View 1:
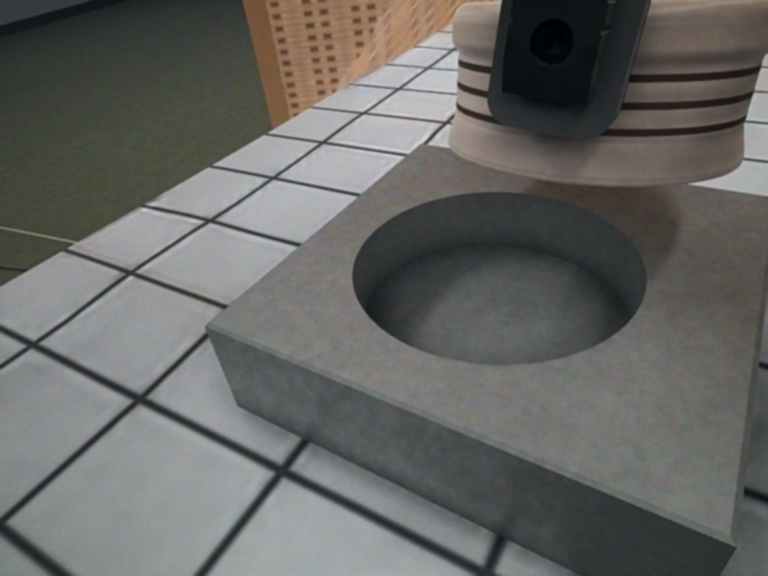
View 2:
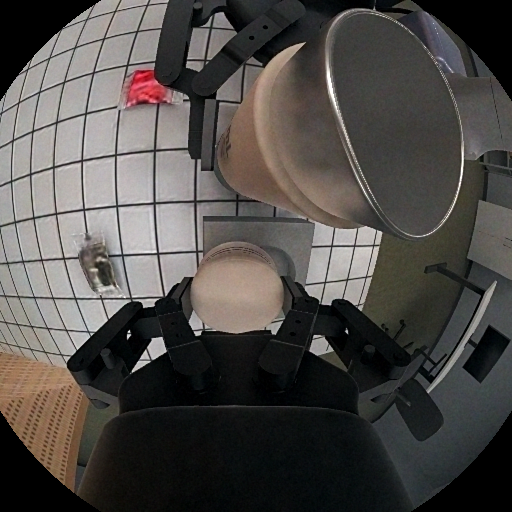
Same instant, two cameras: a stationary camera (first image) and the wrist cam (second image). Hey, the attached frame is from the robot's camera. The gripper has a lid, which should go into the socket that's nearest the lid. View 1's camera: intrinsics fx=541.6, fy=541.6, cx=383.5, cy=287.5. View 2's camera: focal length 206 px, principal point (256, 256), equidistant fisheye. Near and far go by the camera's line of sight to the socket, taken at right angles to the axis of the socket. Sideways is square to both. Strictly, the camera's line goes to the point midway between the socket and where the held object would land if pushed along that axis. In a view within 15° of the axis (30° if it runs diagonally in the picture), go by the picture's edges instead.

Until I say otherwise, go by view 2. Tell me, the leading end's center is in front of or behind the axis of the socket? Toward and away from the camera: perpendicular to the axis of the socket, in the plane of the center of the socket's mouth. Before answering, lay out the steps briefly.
View 2: leading end at (237, 280), socket at (263, 280)
View 1: leading end at (584, 145), socket at (492, 261)
Let g be the gap along the axis, d the offset away from view 2's camera, and s the offset to the right in view 2
s ≈ -19.6 mm
In view 2 it looks -11.6 mm out along the axis: 0.54 g + 0.84 d + 0.08 s = -11.6
In view 1 it looks 27.8 mm out along the axis: 0.81 g - 0.08 d - 0.58 s = 27.8
Solving: g = 18.0 mm, d = -23.5 mm
Answer: In front

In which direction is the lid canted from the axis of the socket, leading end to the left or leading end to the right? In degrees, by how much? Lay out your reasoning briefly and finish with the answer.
Leading end at (237, 280)
30 mm back along its center line: (237, 301)
If it were straight, that would be at (245, 300)
The difference has a component of 8.0 px to the left
At about 1.48 px/mm, that's 8.0 / 1.48 = 5.4 mm
Its rear end leans asin(5.4 / 30) = 10° that way, so its leading end points to the right
Answer: Right, 10°
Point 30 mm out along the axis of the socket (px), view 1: (495, 139)
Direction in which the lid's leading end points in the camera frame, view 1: [0.02, 0.88, 0.47]
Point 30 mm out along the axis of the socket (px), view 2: (274, 296)
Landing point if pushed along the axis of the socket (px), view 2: (233, 270)
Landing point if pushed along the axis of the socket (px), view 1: (575, 211)

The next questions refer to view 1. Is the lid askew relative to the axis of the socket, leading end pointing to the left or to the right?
Left

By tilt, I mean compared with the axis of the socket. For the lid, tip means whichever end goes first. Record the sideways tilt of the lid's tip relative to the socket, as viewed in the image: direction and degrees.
Left, 2°
